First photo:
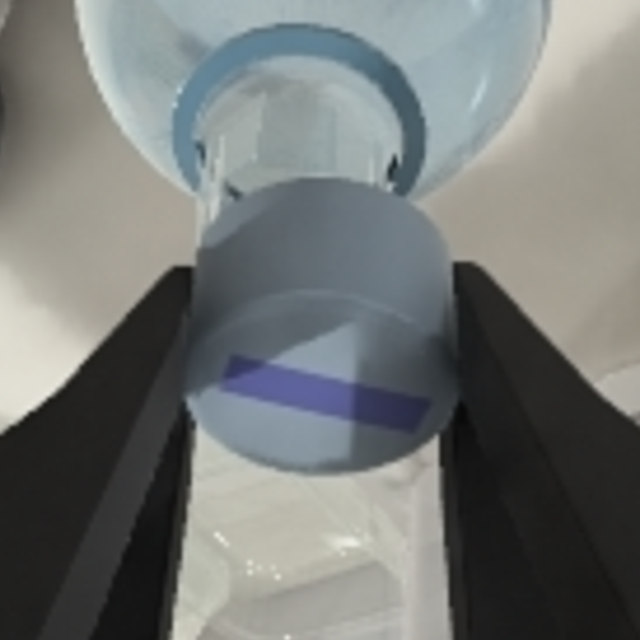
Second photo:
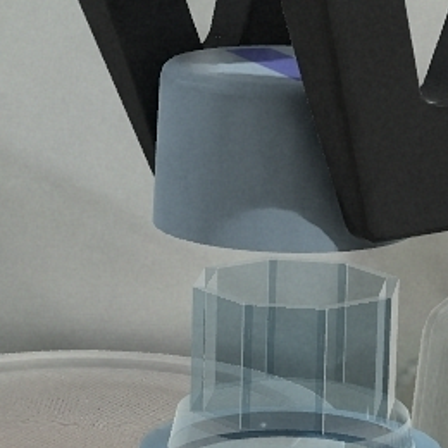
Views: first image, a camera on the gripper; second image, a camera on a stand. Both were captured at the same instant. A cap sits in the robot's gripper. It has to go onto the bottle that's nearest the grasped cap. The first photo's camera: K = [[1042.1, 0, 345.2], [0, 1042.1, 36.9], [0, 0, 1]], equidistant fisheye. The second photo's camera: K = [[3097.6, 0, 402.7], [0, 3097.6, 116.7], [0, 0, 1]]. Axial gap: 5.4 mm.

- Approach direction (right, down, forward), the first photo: [0.02, -0.48, 0.88]
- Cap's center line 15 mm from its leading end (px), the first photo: (320, 381)
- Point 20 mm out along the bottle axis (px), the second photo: (302, 98)
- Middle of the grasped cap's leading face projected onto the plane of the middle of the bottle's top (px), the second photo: (283, 272)

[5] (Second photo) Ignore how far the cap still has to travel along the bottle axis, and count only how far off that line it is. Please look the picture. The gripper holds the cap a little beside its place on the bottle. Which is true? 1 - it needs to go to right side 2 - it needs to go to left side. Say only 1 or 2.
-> 1

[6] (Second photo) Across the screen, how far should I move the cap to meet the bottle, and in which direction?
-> 1.4 mm to the right
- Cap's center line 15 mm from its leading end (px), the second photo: (289, 86)

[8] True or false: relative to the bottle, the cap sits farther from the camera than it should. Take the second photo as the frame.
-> True

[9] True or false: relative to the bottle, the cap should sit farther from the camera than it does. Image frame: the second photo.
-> False
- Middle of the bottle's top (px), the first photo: (289, 235)
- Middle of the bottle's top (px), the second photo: (296, 282)
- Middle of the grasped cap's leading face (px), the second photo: (285, 223)
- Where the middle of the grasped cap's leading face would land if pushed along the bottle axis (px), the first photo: (325, 248)
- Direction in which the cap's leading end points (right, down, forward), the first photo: [0.00, -0.49, 0.87]
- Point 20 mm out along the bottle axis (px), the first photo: (277, 363)

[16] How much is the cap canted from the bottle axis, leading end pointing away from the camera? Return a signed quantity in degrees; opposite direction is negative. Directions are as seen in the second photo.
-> -1.2
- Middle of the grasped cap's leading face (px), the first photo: (323, 279)

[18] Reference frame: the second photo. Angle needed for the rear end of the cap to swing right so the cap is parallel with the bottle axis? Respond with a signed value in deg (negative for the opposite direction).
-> -0.2

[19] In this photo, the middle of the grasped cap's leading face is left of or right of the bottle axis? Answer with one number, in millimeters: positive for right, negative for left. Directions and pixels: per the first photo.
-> +4.1
